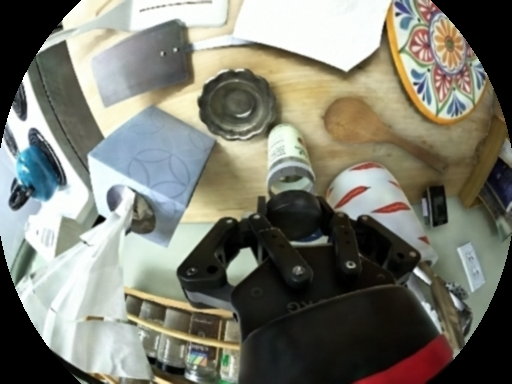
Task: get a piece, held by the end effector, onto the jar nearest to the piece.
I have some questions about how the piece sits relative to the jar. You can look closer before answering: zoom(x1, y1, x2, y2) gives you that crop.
zoom(240, 150, 340, 250)
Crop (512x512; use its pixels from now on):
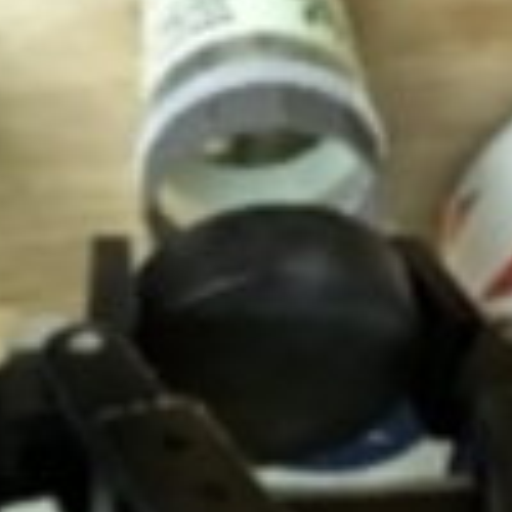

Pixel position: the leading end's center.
(264,316)

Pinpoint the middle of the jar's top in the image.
(267,219)

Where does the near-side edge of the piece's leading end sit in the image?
(251,203)

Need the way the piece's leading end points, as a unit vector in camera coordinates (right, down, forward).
[0.01, -0.64, 0.77]

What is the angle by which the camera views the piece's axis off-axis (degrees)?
47

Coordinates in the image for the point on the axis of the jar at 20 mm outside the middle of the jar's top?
(276,305)

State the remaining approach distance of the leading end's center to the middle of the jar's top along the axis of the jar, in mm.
14.8 mm

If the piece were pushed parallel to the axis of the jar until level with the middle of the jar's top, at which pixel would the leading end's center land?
(258,254)

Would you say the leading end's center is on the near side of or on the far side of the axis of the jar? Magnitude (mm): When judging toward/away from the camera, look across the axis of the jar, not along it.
8.8 mm to the far side

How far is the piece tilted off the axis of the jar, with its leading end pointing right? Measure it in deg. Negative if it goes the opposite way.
-4

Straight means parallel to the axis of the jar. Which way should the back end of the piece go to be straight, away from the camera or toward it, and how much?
Away from the camera, 4 degrees.

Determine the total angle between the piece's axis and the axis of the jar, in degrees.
6
